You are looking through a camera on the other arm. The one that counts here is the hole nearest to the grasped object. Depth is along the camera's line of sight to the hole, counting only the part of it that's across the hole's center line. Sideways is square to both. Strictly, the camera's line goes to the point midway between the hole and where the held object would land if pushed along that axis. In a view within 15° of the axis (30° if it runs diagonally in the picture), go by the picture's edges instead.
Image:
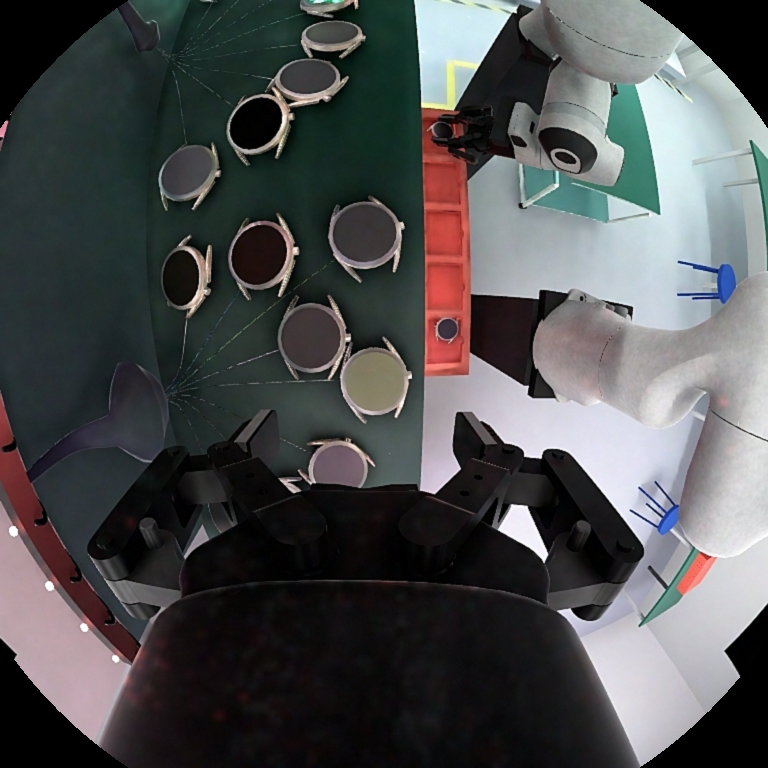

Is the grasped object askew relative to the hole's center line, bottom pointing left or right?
left
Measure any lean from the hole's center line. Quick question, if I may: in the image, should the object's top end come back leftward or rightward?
It should come back 11° leftward.
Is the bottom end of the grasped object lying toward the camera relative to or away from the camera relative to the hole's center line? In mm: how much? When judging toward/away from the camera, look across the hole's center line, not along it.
Hard to tell from this view: somewhere between 2.0 mm away and 13.0 mm away. A closer look or another angle would help.
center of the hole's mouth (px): x=438, y=135
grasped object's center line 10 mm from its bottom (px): x=443, y=131
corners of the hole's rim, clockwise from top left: x=417, y=116, x=456, y=120, x=459, y=156, x=419, y=153
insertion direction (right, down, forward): [-0.07, -0.28, 0.96]
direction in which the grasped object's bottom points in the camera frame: [-0.26, -0.30, 0.92]
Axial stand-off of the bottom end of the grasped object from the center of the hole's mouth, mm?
Can't tell exactly from this far: probably 0 to 46 mm. A closer look would settle it.
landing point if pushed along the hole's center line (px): x=440, y=134
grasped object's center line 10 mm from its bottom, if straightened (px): x=442, y=130
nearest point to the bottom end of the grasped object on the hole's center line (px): x=439, y=134
